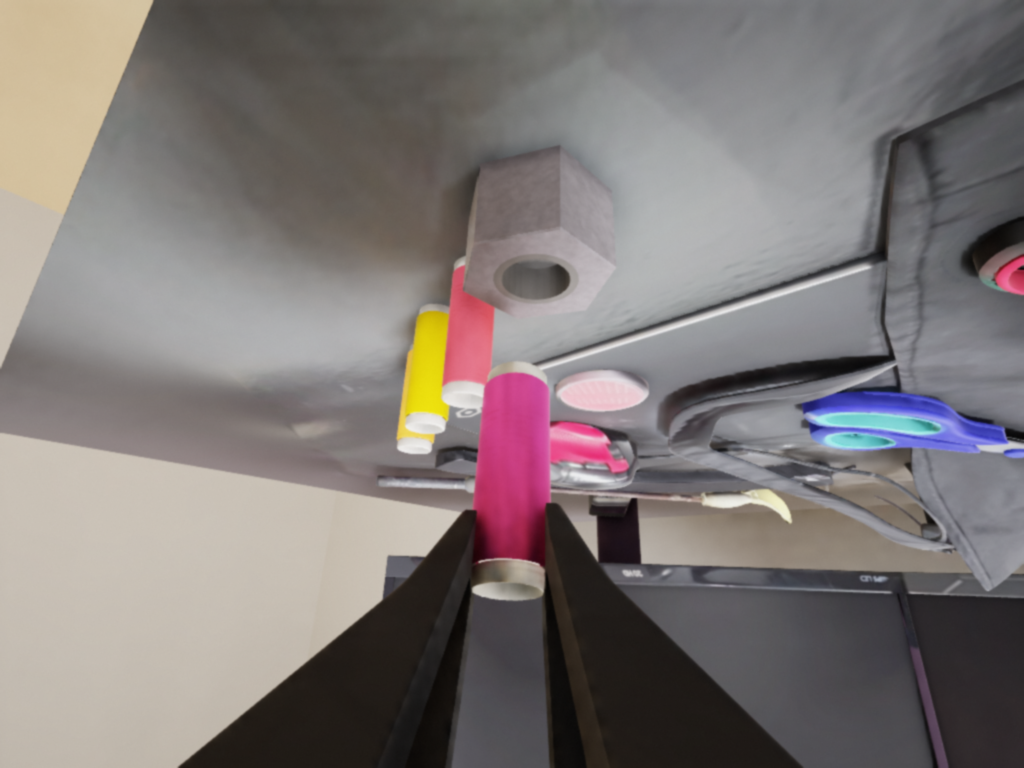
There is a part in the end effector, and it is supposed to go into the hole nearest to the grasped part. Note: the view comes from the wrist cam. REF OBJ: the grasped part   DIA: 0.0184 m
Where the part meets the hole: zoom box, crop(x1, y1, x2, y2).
crop(230, 140, 730, 640)
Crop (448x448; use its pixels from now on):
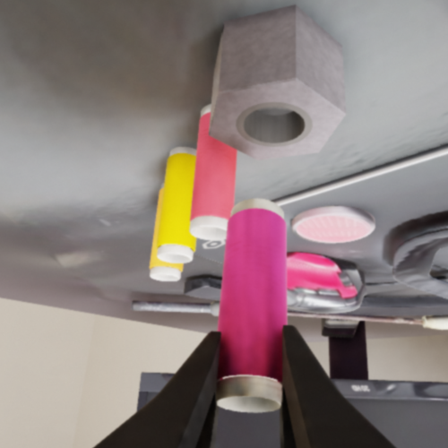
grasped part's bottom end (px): (257, 214)
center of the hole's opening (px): (274, 126)
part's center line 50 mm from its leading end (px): (250, 373)
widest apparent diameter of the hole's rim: 62 px
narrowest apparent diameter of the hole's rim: 36 px
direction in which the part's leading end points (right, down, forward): [0.04, -0.80, 0.60]
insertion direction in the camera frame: [0.04, -0.92, 0.38]
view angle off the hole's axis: 55 degrees
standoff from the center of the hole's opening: 32.6 mm
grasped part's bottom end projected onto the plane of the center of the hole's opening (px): (260, 128)
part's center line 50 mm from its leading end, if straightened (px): (251, 381)
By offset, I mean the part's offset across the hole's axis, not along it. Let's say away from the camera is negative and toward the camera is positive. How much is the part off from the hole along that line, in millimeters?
-1.4 mm
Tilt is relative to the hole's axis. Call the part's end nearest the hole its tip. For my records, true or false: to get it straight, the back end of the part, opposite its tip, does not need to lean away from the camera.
False
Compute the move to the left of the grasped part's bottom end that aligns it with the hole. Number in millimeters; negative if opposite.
-4.7
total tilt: 14 degrees
